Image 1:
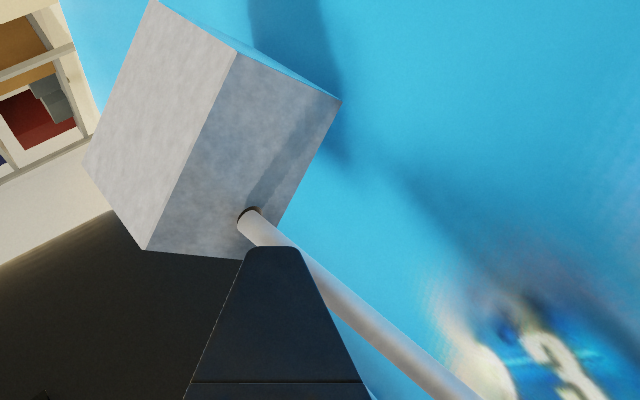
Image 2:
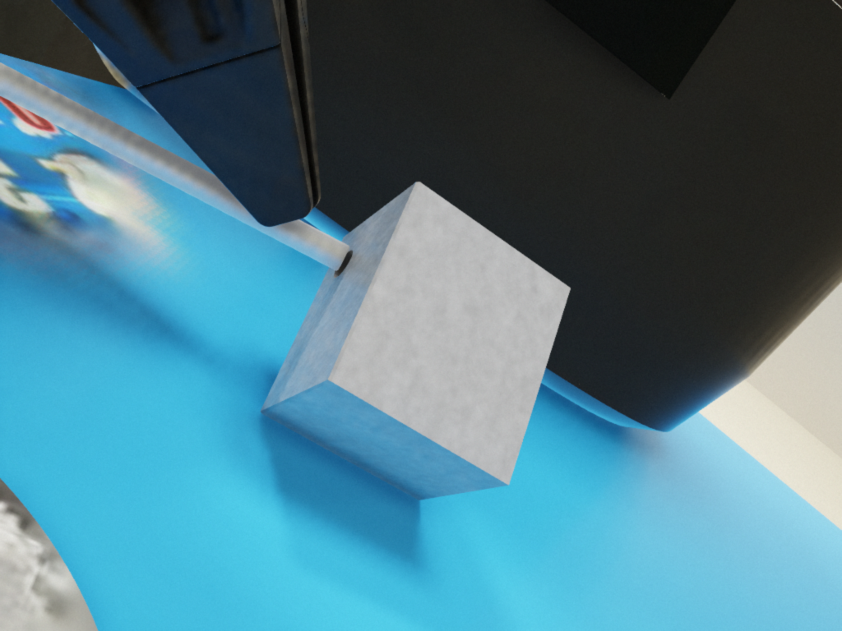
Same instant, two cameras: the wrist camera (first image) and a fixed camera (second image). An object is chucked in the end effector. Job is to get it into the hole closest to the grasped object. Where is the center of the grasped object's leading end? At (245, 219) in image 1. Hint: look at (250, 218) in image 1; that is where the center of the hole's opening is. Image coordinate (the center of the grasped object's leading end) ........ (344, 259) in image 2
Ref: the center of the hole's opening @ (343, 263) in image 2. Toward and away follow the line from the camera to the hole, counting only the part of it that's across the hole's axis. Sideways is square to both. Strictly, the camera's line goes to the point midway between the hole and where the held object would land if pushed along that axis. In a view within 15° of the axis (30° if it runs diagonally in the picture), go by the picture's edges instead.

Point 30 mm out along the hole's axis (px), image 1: (325, 293)
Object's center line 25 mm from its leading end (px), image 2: (237, 202)
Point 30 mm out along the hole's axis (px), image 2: (221, 185)
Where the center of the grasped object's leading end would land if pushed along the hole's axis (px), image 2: (347, 261)
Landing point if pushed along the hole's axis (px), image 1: (244, 217)
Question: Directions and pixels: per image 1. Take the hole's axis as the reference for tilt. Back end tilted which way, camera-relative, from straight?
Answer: Away from the camera.
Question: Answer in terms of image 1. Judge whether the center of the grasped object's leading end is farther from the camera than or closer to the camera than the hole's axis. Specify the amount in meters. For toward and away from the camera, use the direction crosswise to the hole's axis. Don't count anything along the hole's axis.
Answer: 0.0016 m closer
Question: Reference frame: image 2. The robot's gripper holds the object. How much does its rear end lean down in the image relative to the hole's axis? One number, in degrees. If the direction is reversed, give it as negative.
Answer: 5.0
